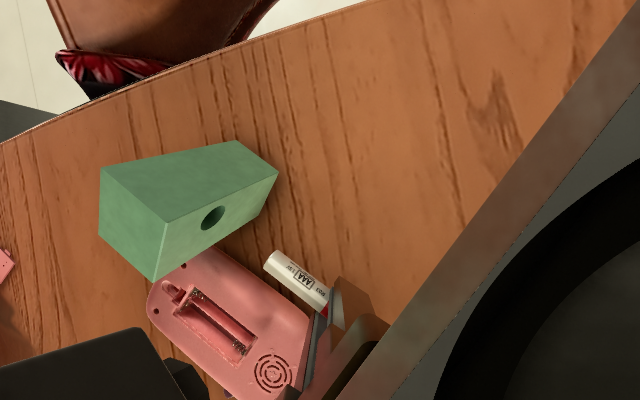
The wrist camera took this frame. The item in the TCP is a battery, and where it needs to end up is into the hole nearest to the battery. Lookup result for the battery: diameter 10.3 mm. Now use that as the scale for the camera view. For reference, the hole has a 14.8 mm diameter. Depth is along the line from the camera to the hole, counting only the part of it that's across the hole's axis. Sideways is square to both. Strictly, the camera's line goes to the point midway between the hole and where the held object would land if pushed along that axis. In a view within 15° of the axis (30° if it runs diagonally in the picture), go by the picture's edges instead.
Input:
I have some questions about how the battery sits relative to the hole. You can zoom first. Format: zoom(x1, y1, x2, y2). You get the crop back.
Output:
zoom(150, 170, 340, 360)
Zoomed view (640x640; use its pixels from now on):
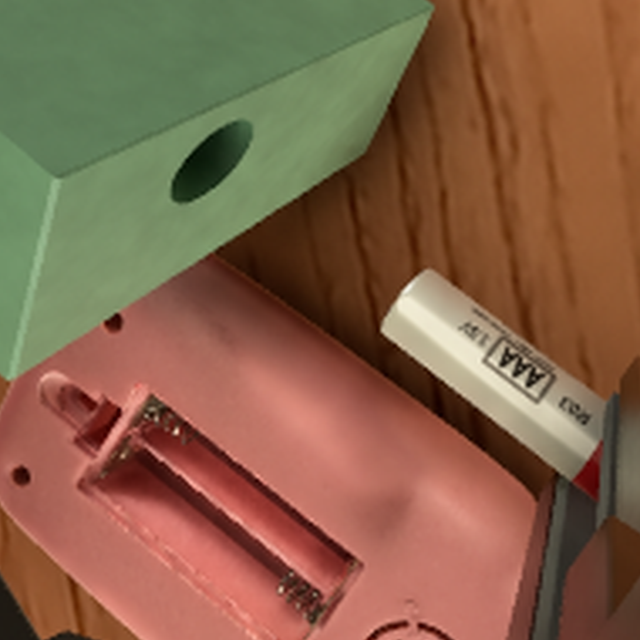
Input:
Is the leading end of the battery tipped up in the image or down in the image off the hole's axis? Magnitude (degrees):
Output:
down, 1°
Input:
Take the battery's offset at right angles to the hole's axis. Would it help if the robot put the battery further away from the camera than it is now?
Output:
Yes
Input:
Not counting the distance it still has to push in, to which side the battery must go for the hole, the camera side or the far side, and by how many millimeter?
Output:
To the far side, 2.3 mm.
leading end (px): [405, 298]
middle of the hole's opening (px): [213, 161]
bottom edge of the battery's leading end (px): [380, 331]
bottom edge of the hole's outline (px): [174, 202]
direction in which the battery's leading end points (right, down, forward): [-0.81, -0.56, 0.18]
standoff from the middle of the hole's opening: 33.8 mm
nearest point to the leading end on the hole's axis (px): [398, 311]
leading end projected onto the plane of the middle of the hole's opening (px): [217, 147]
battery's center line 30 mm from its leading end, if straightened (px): [584, 443]
